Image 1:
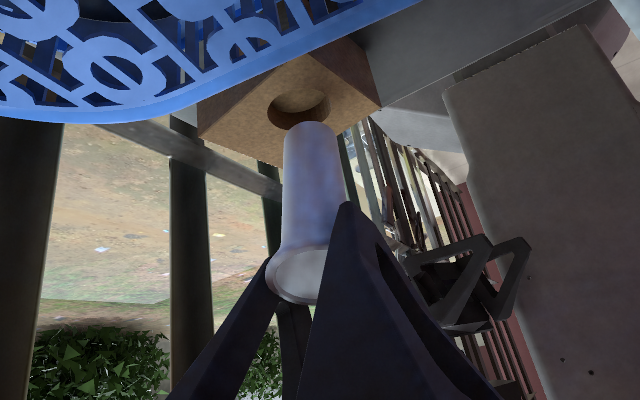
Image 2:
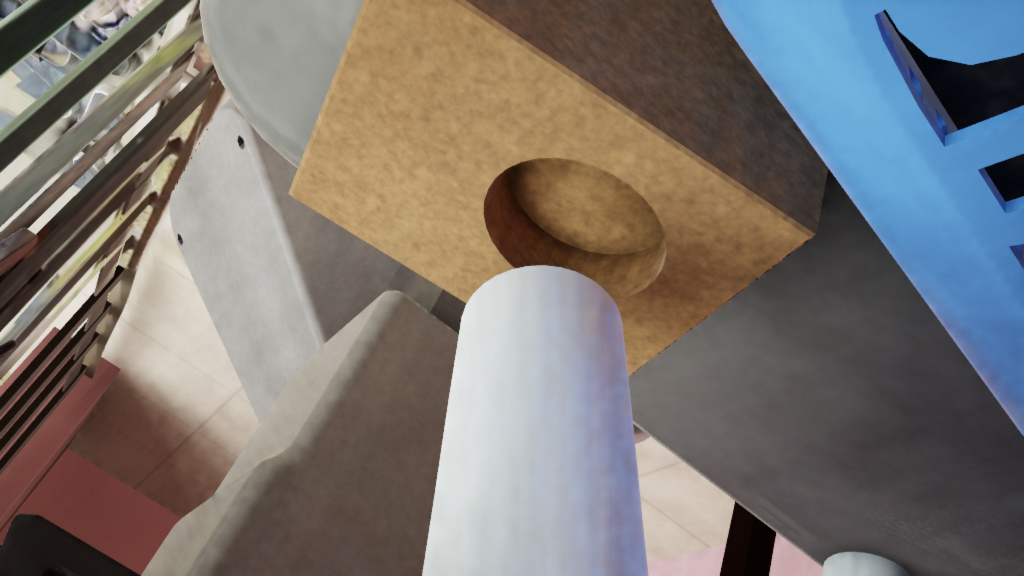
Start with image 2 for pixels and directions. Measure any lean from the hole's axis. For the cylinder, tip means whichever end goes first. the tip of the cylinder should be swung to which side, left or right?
right

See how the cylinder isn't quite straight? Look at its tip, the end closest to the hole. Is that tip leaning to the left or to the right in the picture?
Left

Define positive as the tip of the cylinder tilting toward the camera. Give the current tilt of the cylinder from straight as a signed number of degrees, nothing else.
-17.1

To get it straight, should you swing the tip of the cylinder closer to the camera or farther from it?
closer

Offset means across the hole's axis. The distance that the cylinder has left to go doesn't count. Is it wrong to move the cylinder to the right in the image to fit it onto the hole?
Yes

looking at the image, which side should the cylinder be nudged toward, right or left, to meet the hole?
left

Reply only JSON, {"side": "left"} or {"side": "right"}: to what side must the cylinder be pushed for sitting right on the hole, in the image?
{"side": "left"}

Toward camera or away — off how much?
1 mm away from the camera.
